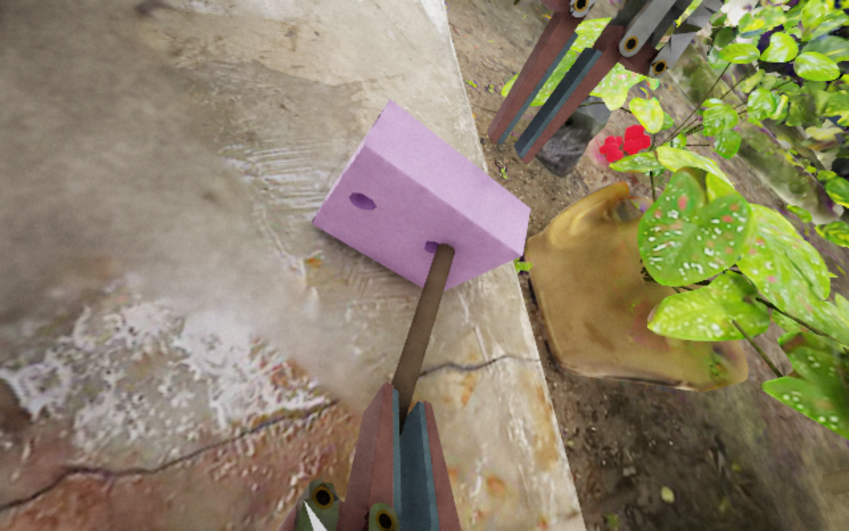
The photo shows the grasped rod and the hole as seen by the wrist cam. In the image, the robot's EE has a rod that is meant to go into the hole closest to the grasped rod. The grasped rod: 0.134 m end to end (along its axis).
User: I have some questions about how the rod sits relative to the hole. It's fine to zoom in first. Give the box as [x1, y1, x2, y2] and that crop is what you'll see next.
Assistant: [380, 210, 520, 350]
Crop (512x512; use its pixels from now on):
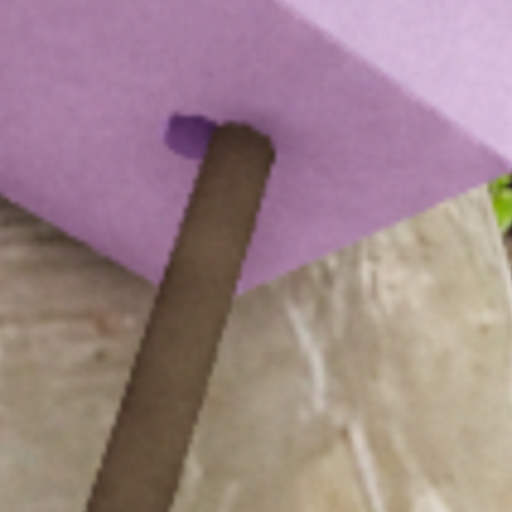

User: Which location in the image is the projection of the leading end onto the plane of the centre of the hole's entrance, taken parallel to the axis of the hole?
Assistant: (245, 137)

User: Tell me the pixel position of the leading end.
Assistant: (243, 142)

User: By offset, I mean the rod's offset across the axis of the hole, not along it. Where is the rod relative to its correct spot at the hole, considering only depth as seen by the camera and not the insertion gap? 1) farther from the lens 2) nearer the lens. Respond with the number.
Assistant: 2

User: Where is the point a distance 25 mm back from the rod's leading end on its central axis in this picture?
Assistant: (210, 247)

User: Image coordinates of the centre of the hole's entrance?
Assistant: (202, 141)

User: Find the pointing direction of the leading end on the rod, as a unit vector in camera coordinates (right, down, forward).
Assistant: [0.26, -0.74, 0.62]

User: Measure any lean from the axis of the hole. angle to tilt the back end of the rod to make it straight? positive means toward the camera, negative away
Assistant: -7°

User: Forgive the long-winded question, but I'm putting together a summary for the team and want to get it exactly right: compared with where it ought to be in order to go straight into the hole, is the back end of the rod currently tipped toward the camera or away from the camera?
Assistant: Toward
